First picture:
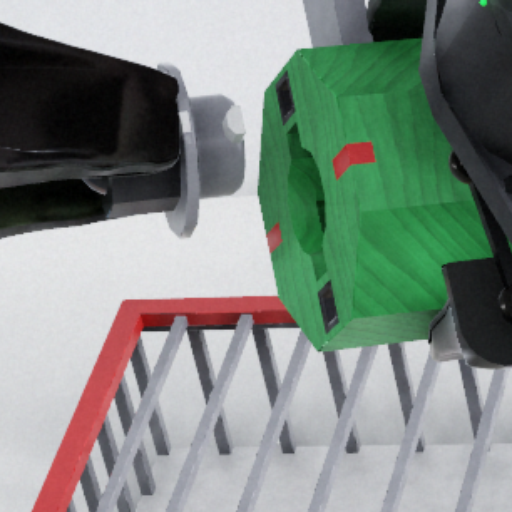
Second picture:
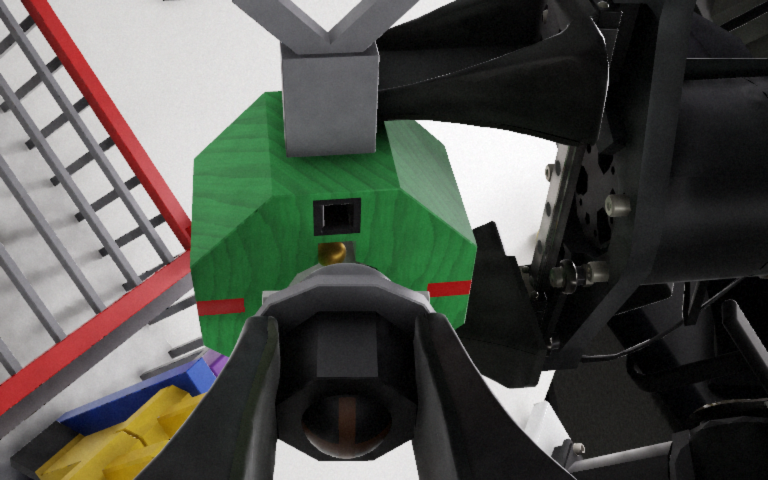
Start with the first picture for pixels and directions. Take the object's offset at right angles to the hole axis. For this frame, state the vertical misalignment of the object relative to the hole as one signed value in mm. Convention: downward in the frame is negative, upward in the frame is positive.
+15.1 mm

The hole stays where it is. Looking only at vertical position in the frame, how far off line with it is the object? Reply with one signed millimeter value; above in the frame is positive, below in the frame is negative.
+15.1 mm

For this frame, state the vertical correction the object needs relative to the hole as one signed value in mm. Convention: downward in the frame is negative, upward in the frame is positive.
-15.1 mm

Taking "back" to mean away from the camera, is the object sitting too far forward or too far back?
too far back

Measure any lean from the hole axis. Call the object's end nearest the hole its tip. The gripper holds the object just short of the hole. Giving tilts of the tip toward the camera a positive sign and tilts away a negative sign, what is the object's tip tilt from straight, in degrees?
+6°

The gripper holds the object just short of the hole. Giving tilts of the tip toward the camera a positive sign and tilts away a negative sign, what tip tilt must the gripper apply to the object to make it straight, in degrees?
-6°
